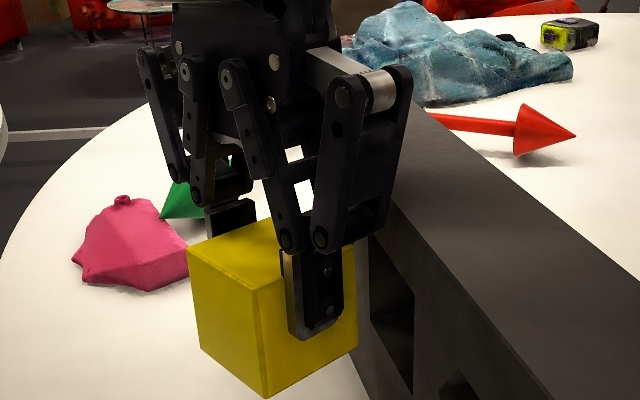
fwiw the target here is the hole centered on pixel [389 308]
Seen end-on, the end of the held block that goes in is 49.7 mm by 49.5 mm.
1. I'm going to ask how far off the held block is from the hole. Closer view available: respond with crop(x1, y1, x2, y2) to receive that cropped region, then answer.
crop(150, 40, 510, 400)
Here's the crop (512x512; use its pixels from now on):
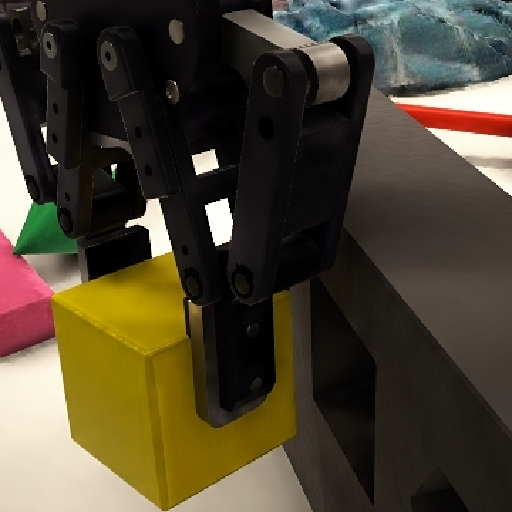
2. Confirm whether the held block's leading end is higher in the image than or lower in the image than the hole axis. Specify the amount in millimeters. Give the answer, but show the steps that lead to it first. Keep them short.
Leading end at [242, 338], hole at [340, 382]
Gap along the axis ≈ 21.8 mm
Pushed straight in, it lands at [308, 324]
Its miss has a component of 63.5 px toward the top of the picture
Scale that way ≈ 3.36 px/mm
Offset = 63.5 / 3.36 = 18.9 mm
Answer: 18.9 mm higher
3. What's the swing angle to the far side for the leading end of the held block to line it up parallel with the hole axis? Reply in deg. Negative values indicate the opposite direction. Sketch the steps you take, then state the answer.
If it were straight, the held block would be seen about 79° from end-on
It's seen about 57° from end-on
Its back end leans 79 - 57 = 22° to the near side, so its leading end points to the far side
Answer: -22
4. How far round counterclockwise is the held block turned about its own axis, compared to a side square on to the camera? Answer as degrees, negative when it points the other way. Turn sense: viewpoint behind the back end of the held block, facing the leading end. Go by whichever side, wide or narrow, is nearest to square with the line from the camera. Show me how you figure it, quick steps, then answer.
Across its leading end, its midline runs from [237, 265] to [246, 406]
Square to the camera, that would run from [209, 265] to [275, 411]
So it's rolled about 35° clockwise
Answer: -35
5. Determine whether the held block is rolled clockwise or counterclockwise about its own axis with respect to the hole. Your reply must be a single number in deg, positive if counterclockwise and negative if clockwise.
+6
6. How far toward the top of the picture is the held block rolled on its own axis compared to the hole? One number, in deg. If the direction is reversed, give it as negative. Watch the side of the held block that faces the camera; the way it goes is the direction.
+6
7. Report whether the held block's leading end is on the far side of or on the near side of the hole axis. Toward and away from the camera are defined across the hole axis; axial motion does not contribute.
far side
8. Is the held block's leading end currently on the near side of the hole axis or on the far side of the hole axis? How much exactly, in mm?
20.1 mm to the far side
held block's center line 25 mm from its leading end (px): [177, 368]
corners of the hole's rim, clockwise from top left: [309, 264], [376, 362], [373, 509], [312, 397]
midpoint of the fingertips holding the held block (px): [177, 383]
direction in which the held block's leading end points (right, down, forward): [0.76, -0.28, 0.59]
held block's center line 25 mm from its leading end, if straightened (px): [162, 354]
